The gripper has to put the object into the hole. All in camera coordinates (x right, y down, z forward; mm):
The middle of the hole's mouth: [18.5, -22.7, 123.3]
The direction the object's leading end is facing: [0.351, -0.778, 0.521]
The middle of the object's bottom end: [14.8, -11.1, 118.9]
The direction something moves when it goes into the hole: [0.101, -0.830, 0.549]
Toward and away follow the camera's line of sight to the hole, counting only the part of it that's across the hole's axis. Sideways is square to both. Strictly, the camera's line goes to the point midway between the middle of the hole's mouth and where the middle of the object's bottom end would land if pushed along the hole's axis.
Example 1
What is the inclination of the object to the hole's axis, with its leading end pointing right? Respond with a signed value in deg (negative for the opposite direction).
15
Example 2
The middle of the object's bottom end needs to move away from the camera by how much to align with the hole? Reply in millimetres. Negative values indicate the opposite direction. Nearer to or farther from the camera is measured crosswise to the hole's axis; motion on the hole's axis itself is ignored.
-3
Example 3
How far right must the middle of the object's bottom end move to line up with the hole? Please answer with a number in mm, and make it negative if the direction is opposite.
3
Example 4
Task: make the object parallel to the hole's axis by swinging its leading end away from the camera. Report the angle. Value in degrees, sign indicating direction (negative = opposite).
-2
